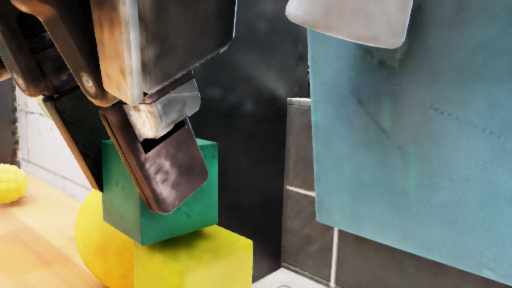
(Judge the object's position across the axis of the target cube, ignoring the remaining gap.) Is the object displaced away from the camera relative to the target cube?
Yes
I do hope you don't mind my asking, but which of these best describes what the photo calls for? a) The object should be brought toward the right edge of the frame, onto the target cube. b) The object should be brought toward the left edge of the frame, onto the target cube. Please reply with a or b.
a
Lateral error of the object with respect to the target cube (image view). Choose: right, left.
Left
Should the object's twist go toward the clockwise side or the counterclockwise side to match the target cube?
counterclockwise
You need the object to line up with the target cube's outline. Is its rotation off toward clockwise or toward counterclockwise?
It's off toward clockwise.
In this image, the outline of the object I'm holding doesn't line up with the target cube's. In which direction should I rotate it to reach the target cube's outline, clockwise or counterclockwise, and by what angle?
Counterclockwise, 3°.
